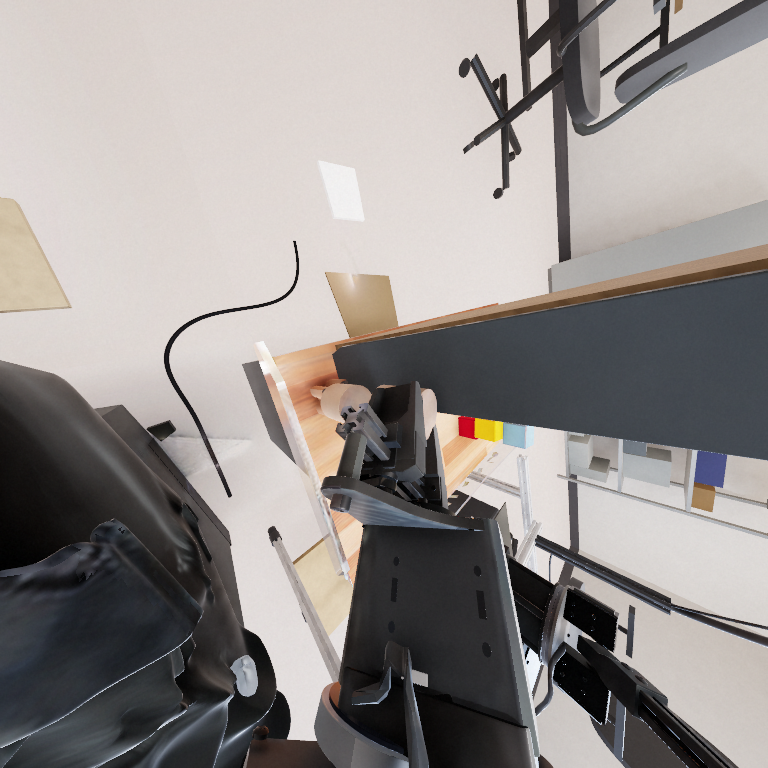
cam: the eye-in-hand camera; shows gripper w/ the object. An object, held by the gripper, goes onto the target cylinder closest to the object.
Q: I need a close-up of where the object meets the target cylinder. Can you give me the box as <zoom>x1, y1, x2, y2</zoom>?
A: <zoom>300, 320, 450, 470</zoom>
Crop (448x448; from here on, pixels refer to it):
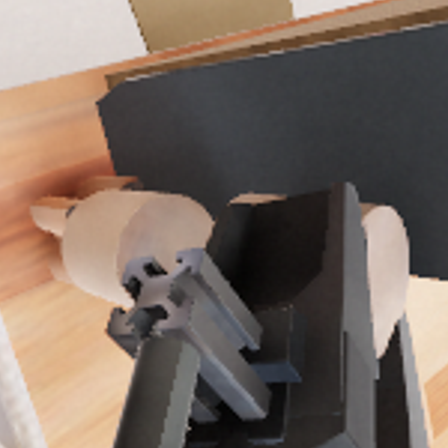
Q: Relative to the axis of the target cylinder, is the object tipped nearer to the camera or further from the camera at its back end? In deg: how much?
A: Further, 15 deg
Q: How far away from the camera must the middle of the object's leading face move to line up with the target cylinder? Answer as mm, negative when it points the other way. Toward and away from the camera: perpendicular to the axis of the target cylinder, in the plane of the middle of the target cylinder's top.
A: 0
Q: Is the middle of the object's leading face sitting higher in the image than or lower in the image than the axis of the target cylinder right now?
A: Higher
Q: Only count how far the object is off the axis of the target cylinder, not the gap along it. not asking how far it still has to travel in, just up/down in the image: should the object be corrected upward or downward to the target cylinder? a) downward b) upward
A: a
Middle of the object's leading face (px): [245, 262]
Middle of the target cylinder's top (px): [171, 255]
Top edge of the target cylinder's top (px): [183, 195]
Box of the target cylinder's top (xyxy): [115, 193, 220, 316]
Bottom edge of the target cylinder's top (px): [157, 317]
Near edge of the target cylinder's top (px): [117, 244]
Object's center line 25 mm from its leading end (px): [354, 280]
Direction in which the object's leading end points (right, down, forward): [-0.81, -0.07, 0.58]
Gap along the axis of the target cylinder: 28 mm
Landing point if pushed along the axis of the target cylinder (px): [173, 248]
